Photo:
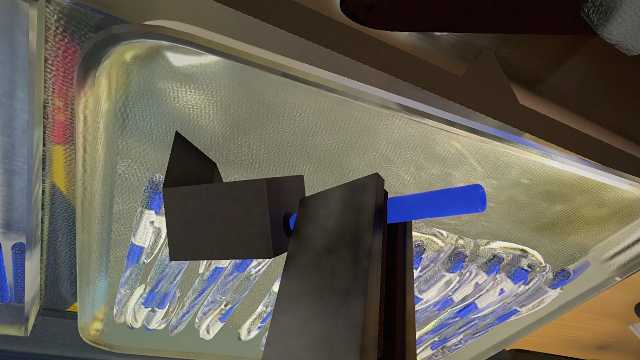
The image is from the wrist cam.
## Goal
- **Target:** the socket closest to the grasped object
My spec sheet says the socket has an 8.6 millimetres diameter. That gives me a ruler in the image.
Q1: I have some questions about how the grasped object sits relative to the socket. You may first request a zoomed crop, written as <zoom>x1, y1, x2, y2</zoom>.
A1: <zoom>230, 170, 330, 270</zoom>
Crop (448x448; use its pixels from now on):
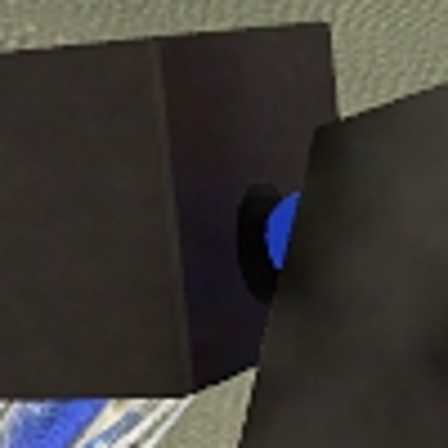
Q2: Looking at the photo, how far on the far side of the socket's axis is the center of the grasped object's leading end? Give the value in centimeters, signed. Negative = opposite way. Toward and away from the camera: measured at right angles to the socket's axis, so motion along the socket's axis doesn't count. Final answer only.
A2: -0.40
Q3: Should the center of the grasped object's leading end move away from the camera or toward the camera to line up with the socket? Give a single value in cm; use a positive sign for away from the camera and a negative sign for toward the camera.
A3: 0.40
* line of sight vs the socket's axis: 63°
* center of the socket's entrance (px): [265, 241]
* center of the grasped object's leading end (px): [285, 239]
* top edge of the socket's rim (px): [262, 178]
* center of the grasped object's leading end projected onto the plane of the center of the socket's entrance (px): [238, 242]
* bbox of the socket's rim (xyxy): [235, 178, 292, 303]
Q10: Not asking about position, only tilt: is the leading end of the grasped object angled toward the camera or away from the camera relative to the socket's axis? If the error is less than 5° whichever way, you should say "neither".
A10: away
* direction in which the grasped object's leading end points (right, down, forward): [-0.77, 0.16, 0.61]
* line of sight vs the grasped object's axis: 48°
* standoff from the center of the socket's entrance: 0.35 cm
